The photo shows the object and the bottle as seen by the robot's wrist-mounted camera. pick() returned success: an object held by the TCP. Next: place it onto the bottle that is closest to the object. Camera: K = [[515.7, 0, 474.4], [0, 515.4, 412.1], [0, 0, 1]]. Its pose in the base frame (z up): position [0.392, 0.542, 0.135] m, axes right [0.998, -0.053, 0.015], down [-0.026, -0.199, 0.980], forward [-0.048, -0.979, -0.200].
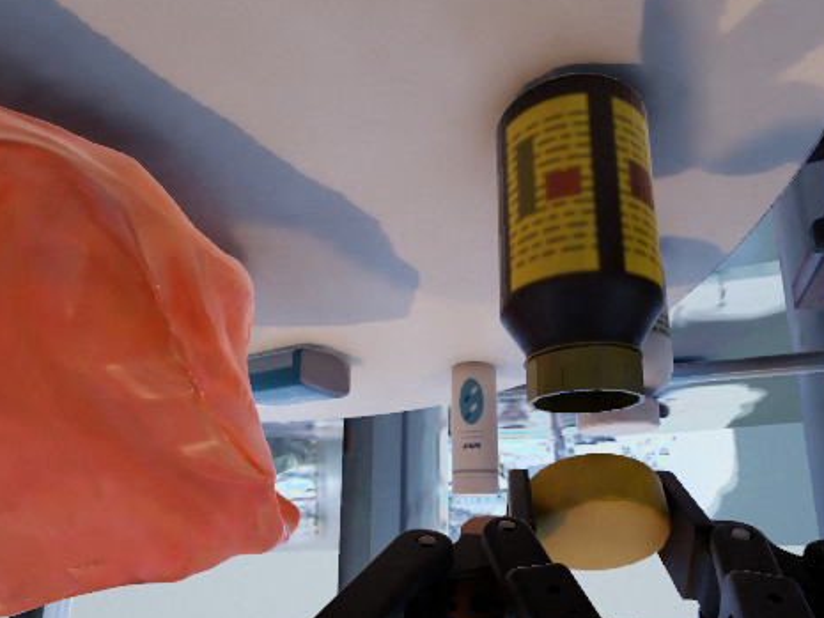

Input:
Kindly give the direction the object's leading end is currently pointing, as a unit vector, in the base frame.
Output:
[0.02, -0.52, -0.85]
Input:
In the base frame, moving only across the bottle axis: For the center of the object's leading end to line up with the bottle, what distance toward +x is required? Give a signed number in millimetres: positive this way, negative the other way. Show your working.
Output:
Move to the right ≈ -0.1 mm, along [0.99, 0.17, 0.00]
Move away from the viewer ≈ -3.9 mm, along [0.17, -0.99, 0.00]
x: -0.1 × 0.99 + -3.9 × 0.17 = -0.8 mm
Final answer: -0.8
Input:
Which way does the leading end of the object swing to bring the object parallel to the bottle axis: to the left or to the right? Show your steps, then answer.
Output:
Leading end at [590, 492]
10 mm back along its center line: [594, 520]
If it were straight, that would be at [592, 525]
The difference has a component of 2.2 px to the right
At about 3.41 px/mm, that's 2.2 / 3.41 = 0.6 mm
Its back end leans asin(0.6 / 10) = 3° that way, so its leading end points to the left
Final answer: right
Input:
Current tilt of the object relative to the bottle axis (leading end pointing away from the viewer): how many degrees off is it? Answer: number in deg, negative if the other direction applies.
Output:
31
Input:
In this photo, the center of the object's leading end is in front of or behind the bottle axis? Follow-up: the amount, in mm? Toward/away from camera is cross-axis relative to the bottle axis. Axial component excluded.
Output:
Unclear from this view: somewhere between 4.0 mm in front and 8.0 mm behind. I'd look again from closer, or from another side.
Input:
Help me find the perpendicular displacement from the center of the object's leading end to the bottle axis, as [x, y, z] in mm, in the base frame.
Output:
[-0.7, 3.8, 0.0]
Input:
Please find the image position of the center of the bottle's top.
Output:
[585, 403]
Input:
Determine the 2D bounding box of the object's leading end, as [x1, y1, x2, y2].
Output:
[522, 449, 661, 527]
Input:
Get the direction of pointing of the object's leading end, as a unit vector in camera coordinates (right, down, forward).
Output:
[0.04, -0.73, 0.68]
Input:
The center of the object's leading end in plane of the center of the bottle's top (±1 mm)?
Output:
no
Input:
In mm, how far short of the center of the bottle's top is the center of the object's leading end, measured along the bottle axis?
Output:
27.3 mm
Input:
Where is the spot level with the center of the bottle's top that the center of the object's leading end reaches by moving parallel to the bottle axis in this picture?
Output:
[585, 406]
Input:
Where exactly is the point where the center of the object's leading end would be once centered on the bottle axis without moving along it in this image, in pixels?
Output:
[590, 491]
